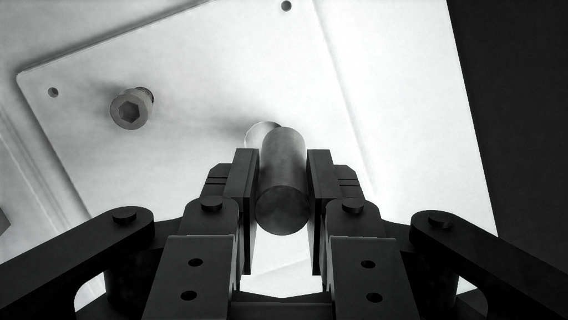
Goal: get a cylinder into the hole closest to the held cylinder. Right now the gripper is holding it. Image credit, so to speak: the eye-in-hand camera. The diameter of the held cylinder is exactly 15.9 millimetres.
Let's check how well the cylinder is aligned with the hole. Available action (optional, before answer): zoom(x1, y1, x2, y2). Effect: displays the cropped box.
zoom(220, 80, 370, 230)
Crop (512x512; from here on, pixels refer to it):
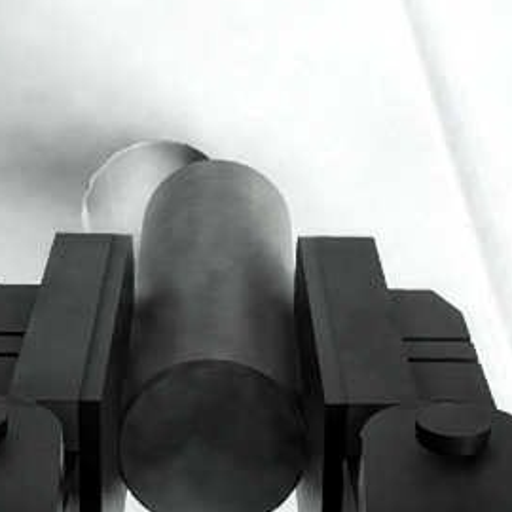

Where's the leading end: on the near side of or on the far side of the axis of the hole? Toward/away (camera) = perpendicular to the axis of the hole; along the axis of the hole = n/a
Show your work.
Leading end at (216, 228), hole at (159, 214)
Gap along the axis ≈ 10.4 mm
Pushed straight in, it lands at (212, 197)
Its miss has a component of 11.7 px to the near side
Scale that way ≈ 8.37 px/mm
Offset = 11.7 / 8.37 = 1.4 mm
So: near side

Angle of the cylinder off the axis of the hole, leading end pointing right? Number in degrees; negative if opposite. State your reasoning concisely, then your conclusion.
Leading end at (216, 228)
30 mm back along its center line: (213, 348)
If it were straight, that would be at (232, 337)
The difference has a component of 20.1 px left
At about 10.93 px/mm, that's 20.1 / 10.93 = 1.8 mm
Its rear end leans asin(1.8 / 30) = 3° that way, so its leading end points right
So: +3

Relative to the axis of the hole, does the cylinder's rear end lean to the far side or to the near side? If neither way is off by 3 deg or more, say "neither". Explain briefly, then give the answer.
If it were straight, the cylinder would be seen about 20° from end-on
It's seen about 22° from end-on
Its rear end leans 22 - 20 = 2° to the far side, so its leading end points to the near side
So: neither
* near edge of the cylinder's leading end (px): (210, 158)
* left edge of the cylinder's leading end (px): (143, 233)
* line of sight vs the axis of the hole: 19 deg
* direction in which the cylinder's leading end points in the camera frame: [0.01, -0.39, 0.92]
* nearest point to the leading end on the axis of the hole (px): (161, 245)
